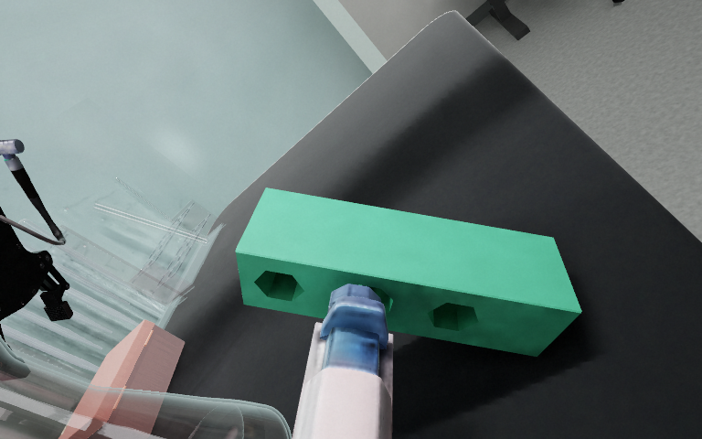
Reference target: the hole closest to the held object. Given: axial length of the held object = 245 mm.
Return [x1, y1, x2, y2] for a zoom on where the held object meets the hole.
[280, 169, 550, 439]
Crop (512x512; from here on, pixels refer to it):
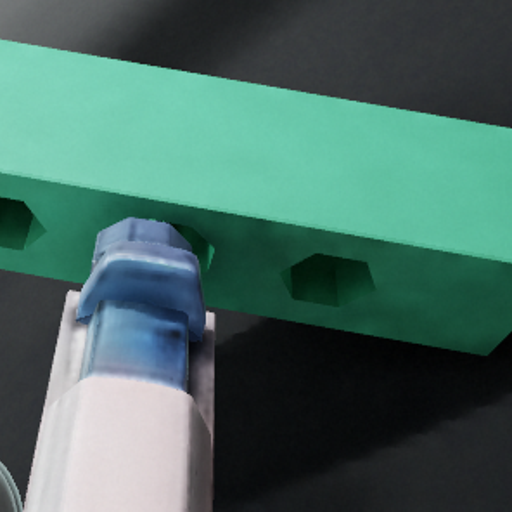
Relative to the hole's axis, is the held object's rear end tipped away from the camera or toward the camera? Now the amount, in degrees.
Toward, 7°
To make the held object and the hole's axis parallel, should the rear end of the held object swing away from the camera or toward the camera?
Away
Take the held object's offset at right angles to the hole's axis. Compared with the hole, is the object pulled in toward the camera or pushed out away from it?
Pulled in
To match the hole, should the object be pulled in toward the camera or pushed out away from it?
Pushed out
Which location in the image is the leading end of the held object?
(143, 250)
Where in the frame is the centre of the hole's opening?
(162, 251)
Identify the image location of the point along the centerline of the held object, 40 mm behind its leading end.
(119, 476)
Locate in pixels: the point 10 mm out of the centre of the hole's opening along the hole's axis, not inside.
(157, 297)
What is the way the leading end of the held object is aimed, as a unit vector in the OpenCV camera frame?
[0.09, -0.59, 0.80]
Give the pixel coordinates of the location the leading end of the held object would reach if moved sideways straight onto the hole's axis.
(160, 272)
